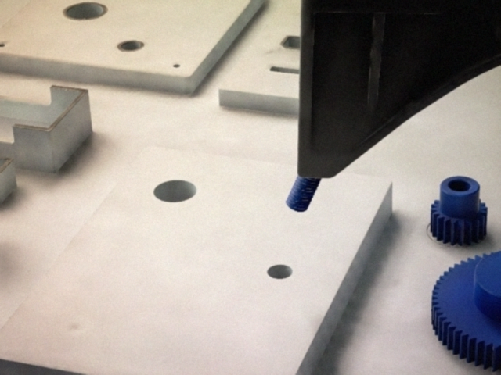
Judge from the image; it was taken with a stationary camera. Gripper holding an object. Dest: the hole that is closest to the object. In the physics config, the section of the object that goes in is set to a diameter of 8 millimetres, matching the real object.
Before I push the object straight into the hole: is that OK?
No. Swing the object's rear end 22 degrees to the left and 2 degrees further from the camera, pivoting on its leading end. Shift the object 6.6 mm to the left and 0.6 mm further from the camera. Then push it straight in.
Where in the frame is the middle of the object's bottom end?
(296, 205)
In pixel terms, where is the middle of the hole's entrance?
(280, 271)
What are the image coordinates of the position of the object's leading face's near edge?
(296, 211)
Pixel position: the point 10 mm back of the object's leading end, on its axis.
(306, 183)
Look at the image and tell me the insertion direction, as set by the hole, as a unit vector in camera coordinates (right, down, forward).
[0.04, 0.86, 0.52]
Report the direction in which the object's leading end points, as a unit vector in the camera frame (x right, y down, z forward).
[-0.35, 0.78, 0.52]
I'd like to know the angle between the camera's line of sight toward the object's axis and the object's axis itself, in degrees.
59 degrees
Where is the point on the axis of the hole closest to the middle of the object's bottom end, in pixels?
(277, 205)
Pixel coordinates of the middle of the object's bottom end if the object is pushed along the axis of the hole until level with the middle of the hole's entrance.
(298, 271)
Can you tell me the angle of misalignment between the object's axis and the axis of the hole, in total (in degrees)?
23 degrees
